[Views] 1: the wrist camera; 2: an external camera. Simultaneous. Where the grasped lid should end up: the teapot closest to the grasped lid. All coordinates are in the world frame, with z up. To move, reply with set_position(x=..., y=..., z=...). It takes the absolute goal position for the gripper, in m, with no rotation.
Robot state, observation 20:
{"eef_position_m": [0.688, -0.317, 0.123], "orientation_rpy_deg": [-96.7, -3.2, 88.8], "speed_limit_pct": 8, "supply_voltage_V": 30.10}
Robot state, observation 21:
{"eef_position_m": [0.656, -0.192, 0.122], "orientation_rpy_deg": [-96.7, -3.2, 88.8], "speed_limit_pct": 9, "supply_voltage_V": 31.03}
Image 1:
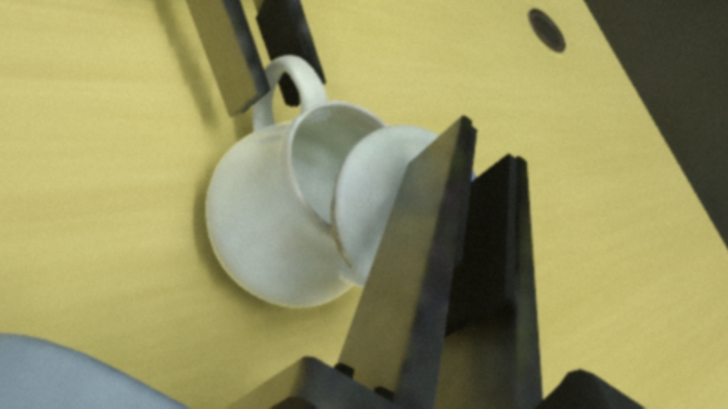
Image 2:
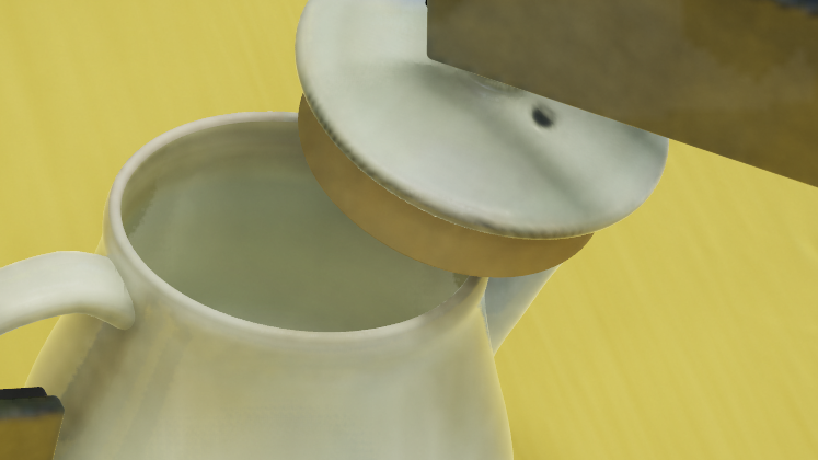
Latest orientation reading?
[-96.7, -3.2, 88.8]
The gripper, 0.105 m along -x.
set_position(x=0.551, y=-0.192, z=0.122)
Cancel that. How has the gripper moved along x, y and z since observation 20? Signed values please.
[-0.032, 0.125, -0.001]
